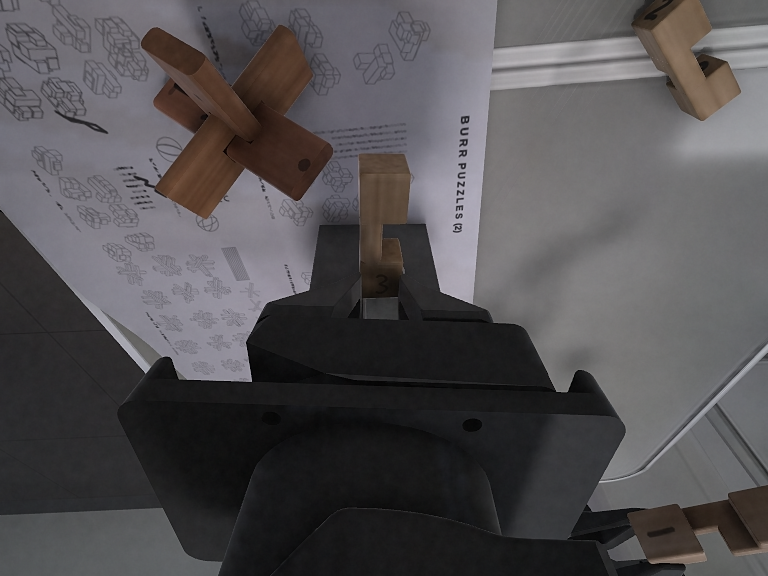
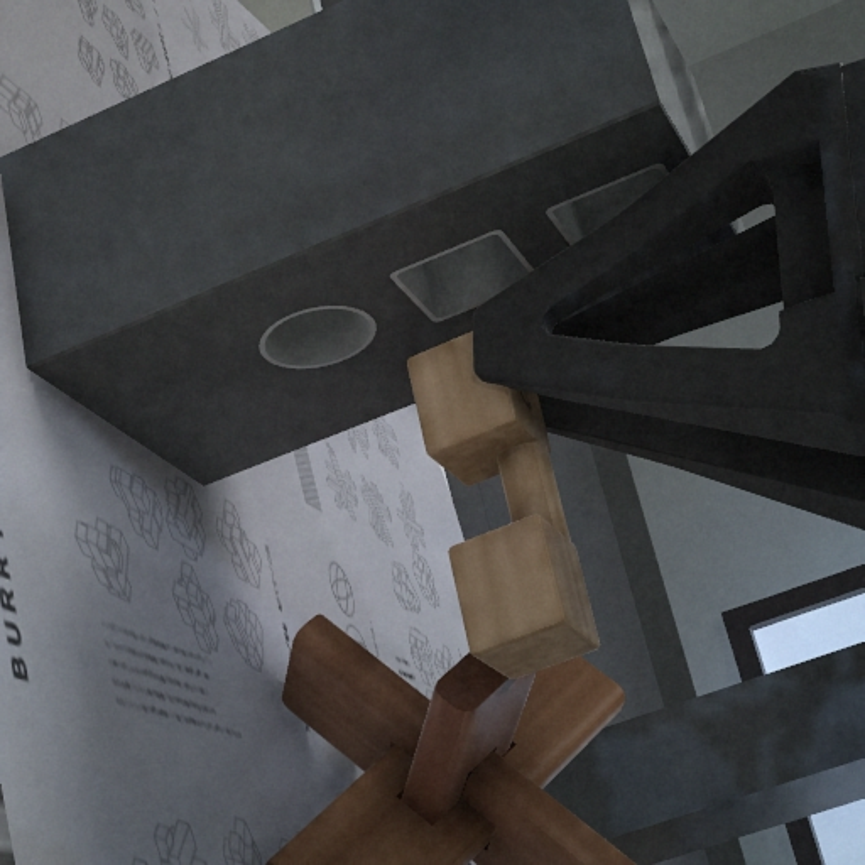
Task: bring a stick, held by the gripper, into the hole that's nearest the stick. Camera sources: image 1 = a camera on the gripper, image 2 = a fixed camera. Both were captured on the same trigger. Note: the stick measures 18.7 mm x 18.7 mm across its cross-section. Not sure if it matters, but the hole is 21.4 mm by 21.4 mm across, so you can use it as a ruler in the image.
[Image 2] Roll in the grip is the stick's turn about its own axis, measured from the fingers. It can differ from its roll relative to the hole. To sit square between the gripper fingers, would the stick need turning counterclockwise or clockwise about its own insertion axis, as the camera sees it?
Clockwise
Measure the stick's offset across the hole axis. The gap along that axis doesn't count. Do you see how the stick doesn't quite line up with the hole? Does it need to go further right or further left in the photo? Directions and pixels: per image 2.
It needs to go further right.
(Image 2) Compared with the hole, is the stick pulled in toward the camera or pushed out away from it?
Pushed out
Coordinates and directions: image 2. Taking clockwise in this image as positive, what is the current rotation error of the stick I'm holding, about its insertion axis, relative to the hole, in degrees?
-2°
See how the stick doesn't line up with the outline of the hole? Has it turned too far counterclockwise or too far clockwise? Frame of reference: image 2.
counterclockwise
